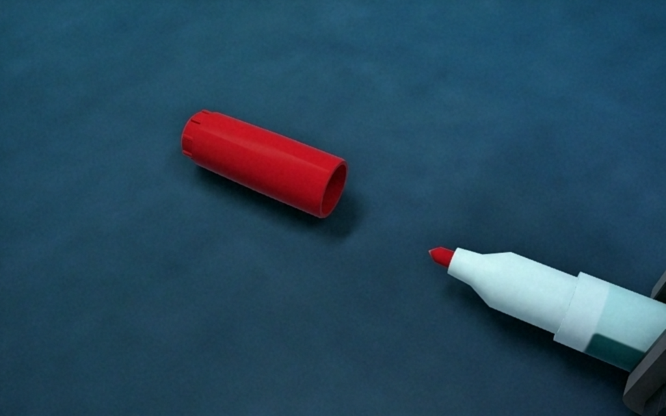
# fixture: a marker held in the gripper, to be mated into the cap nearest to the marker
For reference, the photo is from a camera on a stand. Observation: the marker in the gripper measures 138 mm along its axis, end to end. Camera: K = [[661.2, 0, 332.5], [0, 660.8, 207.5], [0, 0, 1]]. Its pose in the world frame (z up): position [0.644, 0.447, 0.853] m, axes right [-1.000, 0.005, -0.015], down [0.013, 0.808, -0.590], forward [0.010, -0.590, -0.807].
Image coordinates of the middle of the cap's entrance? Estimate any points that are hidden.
(334, 189)

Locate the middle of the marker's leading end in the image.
(428, 250)

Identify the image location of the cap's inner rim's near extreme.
(326, 186)

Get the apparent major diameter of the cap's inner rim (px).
53 px

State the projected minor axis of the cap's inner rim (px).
16 px

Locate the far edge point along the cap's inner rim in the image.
(341, 192)

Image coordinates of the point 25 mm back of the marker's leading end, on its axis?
(526, 290)

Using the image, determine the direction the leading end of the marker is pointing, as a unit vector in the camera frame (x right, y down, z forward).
[-0.88, -0.35, 0.31]

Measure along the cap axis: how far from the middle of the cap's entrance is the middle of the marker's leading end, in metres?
0.0302 m

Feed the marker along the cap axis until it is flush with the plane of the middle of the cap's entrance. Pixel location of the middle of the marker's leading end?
(320, 206)

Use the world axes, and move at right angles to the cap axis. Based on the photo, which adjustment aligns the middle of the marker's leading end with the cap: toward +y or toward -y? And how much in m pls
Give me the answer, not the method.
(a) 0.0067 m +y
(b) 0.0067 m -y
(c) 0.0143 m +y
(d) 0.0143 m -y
b

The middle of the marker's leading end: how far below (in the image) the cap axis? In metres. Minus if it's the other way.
0.0055

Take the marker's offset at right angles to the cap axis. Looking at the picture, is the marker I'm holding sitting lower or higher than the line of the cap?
lower

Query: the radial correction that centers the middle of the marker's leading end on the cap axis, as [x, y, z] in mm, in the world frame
[-3.6, -6.7, -1.7]

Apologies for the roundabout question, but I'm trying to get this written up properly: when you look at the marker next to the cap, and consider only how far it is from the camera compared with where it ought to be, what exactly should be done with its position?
Move it farther from the camera

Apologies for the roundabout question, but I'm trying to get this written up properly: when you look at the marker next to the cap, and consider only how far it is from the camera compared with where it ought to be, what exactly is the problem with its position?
It's too close to the camera

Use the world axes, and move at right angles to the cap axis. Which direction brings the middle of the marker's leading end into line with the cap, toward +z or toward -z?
-z

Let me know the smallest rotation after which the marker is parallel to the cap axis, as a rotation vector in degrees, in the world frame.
[-1, -2, 0]

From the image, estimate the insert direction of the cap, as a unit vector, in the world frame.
[0.88, -0.47, 0.00]

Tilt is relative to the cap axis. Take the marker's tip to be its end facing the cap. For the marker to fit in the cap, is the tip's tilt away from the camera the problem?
Yes

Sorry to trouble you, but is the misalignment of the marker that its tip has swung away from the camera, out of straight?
Yes
